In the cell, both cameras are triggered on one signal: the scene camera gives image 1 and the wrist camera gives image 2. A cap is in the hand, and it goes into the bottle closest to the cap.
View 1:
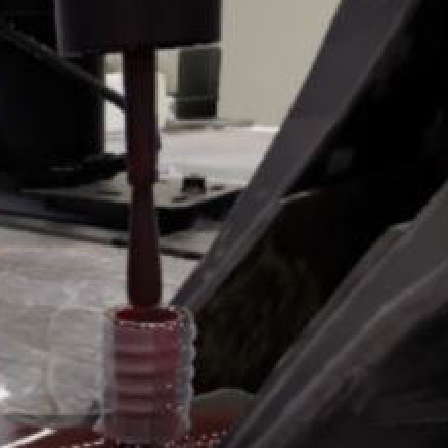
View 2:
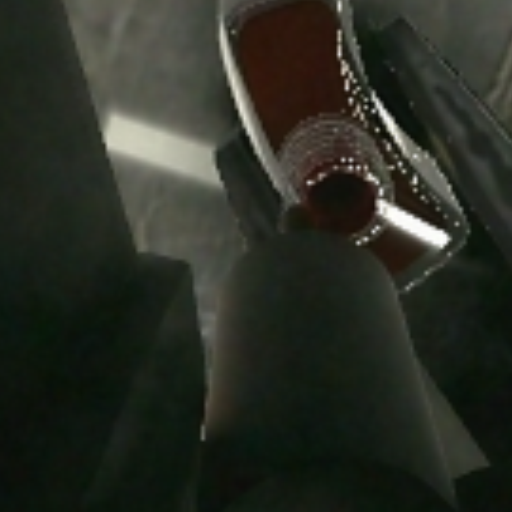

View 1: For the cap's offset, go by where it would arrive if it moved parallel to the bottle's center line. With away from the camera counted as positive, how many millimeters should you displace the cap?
4.6 mm
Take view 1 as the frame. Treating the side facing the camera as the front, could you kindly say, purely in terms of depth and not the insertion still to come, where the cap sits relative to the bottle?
In front of it
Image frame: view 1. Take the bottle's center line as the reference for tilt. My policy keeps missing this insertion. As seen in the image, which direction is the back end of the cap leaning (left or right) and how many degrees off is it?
Left, 3.5 degrees
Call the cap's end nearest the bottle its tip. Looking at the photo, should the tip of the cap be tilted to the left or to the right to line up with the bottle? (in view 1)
To the left.
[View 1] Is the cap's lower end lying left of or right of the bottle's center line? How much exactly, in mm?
0.3 mm left
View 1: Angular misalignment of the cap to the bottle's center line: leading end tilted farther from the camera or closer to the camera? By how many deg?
0.2° closer
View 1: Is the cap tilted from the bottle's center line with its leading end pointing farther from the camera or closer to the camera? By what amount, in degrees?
0.2° closer
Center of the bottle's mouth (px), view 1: (147, 314)
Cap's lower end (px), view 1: (144, 306)
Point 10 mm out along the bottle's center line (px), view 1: (150, 228)
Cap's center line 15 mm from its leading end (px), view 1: (140, 162)
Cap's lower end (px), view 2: (297, 218)
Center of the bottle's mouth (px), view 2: (340, 205)
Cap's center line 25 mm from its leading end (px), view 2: (306, 314)
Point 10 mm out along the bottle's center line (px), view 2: (347, 242)
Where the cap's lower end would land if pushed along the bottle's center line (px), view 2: (296, 209)
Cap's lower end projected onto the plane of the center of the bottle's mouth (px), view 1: (143, 328)
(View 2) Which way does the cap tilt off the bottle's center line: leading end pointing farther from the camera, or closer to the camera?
Farther
